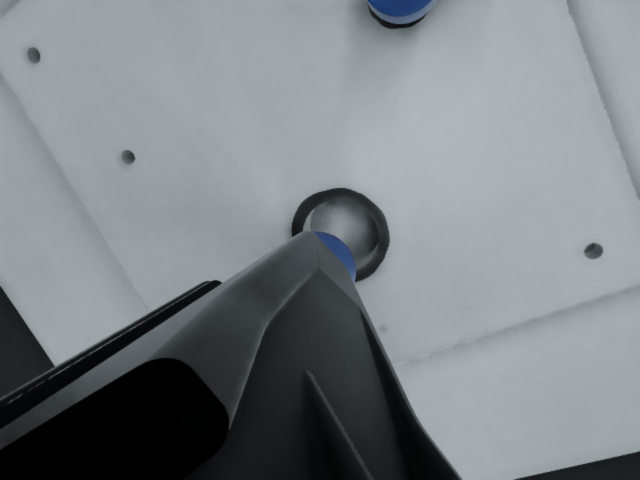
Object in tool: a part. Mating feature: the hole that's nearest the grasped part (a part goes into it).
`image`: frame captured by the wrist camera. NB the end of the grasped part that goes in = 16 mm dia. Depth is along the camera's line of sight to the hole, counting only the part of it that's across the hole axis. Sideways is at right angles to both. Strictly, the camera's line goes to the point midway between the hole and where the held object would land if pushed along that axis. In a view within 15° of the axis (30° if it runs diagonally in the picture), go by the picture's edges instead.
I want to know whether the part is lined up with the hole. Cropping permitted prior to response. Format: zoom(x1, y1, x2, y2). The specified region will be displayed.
zoom(250, 170, 420, 340)
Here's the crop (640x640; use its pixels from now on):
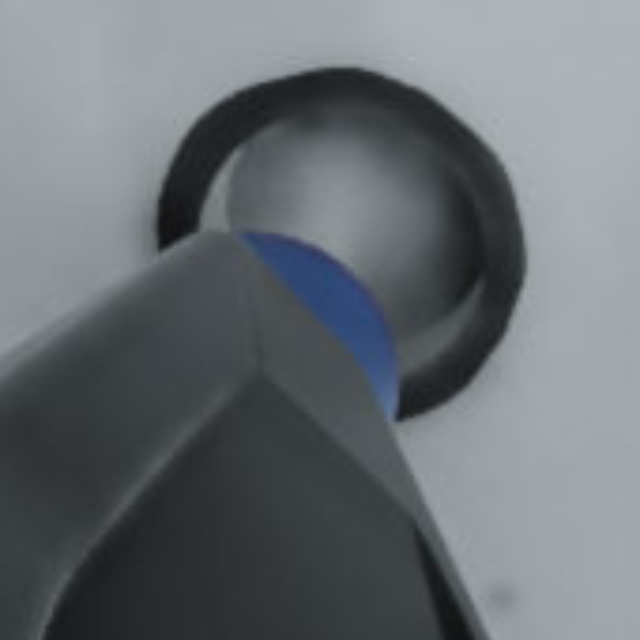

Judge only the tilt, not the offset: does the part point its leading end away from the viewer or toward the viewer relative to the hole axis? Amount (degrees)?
away, 2.9°

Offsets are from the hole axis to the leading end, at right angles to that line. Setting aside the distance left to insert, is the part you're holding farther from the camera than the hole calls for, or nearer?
Farther

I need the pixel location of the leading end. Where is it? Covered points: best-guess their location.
x=258, y=369

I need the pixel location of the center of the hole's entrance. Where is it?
x=338, y=253

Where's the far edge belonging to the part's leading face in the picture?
x=195, y=483

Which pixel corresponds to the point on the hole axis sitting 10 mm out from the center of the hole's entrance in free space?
x=309, y=307

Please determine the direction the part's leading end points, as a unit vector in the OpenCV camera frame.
[0.22, -0.23, 0.95]

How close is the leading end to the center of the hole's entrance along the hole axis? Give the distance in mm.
8 mm

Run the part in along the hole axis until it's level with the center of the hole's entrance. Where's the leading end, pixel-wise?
x=285, y=323
